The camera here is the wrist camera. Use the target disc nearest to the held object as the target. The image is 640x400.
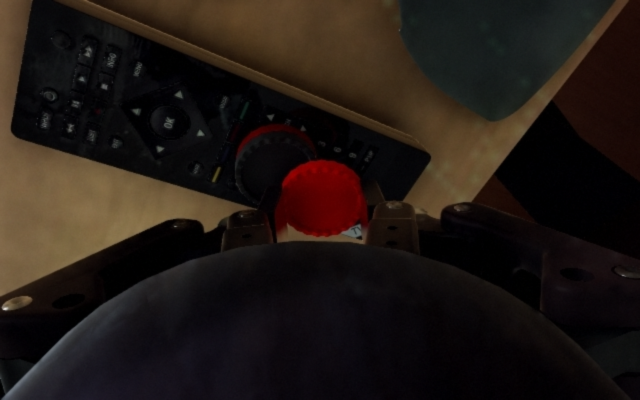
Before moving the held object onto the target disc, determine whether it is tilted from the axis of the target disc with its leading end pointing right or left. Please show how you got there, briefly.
Leading end at (322, 195)
10 mm back along its center line: (322, 210)
If it were straight, that would be at (326, 210)
The difference has a component of 3.8 px left
At about 2.66 px/mm, that's 3.8 / 2.66 = 1.4 mm
Its rear end leans asin(1.4 / 10) = 8° that way, so its leading end points right
=> Right
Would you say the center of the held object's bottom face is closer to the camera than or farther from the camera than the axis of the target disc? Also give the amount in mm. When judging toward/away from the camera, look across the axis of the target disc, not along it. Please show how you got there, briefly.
Leading end at (322, 195), target disc at (277, 175)
Gap along the axis ≈ 7.9 mm
Pushed straight on, it lands at (318, 184)
Its miss has a component of 17.9 px farther from the camera
Scale that way ≈ 2.08 px/mm
Offset = 17.9 / 2.08 = 8.6 mm
=> Farther, 8.6 mm
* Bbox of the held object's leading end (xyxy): [279, 159, 363, 227]
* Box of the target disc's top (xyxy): [235, 138, 318, 209]
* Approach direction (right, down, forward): [-0.16, -0.58, 0.80]
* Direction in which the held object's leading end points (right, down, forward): [-0.02, -0.59, 0.81]
